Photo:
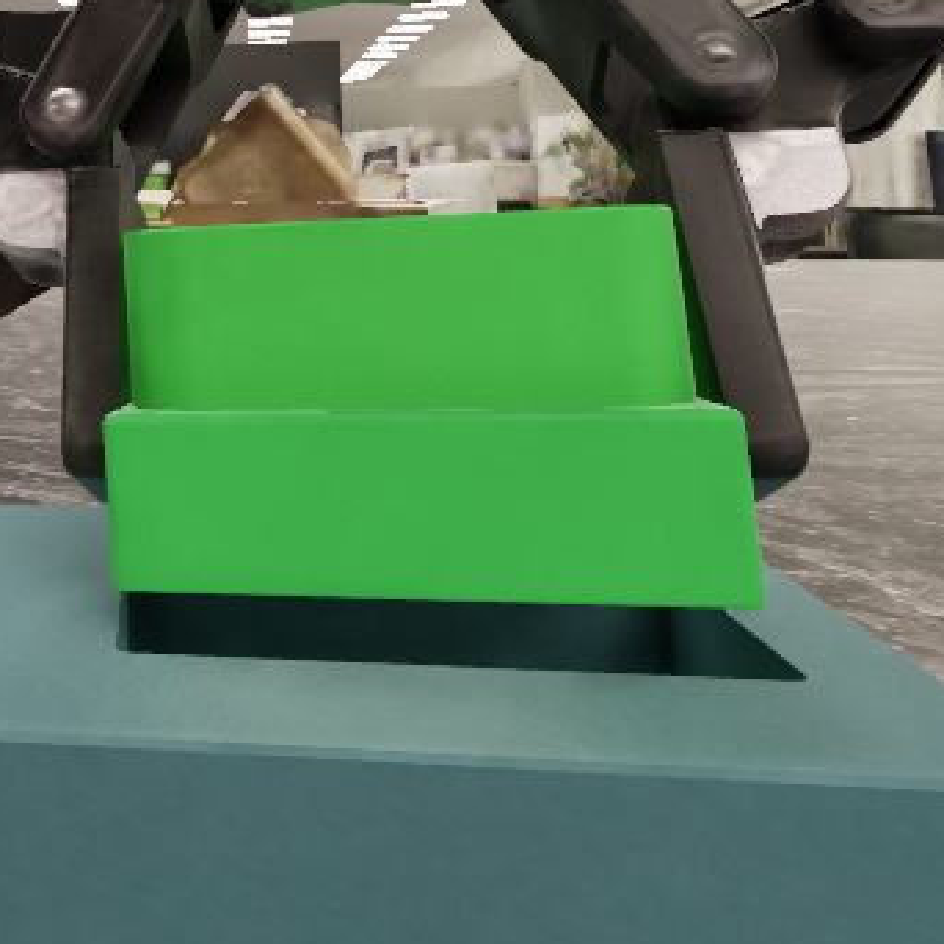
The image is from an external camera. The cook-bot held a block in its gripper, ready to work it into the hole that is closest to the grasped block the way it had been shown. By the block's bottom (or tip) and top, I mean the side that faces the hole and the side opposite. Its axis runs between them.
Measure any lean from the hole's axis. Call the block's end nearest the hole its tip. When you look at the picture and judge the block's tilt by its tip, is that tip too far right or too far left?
The tip is too far right.

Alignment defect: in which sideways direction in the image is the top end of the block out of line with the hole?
Left

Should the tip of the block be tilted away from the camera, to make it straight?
Yes

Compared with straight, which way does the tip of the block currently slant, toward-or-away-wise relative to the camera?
Toward the camera

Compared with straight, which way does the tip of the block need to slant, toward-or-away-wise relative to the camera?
Away from the camera

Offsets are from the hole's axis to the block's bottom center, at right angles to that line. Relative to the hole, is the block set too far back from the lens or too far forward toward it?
Too far forward toward the lens, 2 mm.

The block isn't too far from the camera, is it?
No, it isn't.

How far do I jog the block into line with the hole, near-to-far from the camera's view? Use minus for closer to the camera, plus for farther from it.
+2 mm
